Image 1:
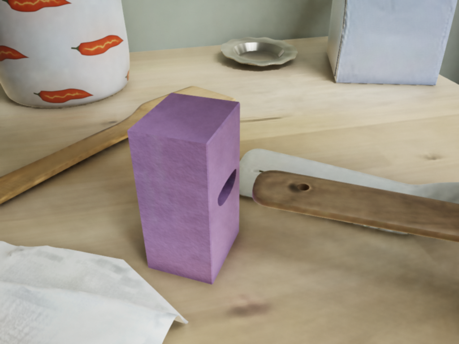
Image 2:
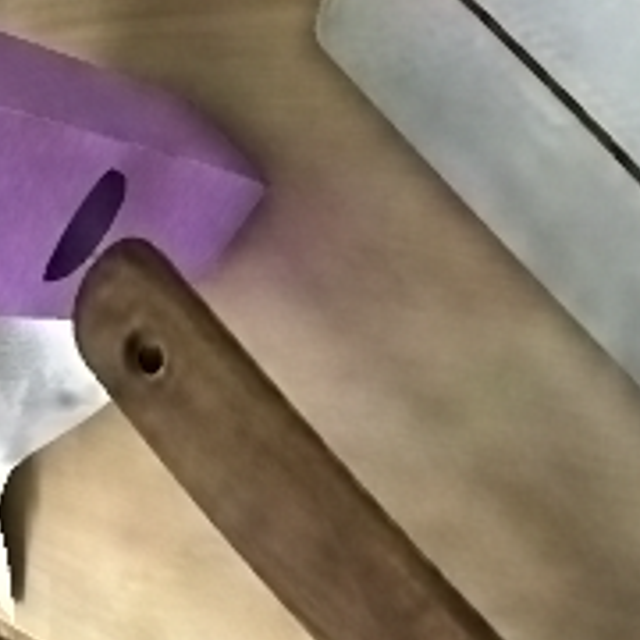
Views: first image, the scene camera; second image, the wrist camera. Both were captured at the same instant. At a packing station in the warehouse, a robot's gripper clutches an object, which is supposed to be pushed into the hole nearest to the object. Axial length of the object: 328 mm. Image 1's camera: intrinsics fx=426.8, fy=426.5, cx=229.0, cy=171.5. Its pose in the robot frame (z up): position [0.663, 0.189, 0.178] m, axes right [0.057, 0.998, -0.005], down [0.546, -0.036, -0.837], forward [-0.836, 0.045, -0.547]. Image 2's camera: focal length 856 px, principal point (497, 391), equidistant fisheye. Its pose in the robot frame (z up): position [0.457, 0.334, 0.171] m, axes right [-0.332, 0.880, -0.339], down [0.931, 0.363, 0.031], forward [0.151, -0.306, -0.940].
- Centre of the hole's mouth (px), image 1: (227, 188)
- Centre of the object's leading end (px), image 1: (255, 186)
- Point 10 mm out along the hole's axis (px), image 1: (245, 192)
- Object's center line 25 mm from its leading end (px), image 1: (303, 195)
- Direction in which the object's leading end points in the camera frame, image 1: [-0.95, -0.17, 0.27]
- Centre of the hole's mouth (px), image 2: (88, 228)
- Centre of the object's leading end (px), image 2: (103, 274)
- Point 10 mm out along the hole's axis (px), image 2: (110, 258)
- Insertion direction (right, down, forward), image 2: [-0.69, -0.69, 0.23]
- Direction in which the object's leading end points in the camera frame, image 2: [-0.69, -0.68, 0.22]
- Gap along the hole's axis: 15.3 mm
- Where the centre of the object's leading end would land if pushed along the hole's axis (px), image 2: (68, 227)
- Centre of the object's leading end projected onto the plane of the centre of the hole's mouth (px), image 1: (227, 181)
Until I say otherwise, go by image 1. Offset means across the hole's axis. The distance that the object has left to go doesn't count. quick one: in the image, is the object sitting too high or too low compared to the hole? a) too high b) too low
a
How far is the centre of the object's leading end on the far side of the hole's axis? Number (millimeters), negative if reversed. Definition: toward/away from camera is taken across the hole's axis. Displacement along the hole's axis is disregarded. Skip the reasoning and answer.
-3.6
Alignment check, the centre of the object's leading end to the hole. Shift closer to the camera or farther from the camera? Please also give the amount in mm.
3.6 mm farther
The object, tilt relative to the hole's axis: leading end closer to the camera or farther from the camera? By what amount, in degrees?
1° closer
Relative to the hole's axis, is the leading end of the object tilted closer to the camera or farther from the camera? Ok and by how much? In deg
1° closer
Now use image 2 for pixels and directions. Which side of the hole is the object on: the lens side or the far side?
the lens side
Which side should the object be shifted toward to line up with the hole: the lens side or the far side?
the far side
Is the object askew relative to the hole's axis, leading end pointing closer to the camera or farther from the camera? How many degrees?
0°
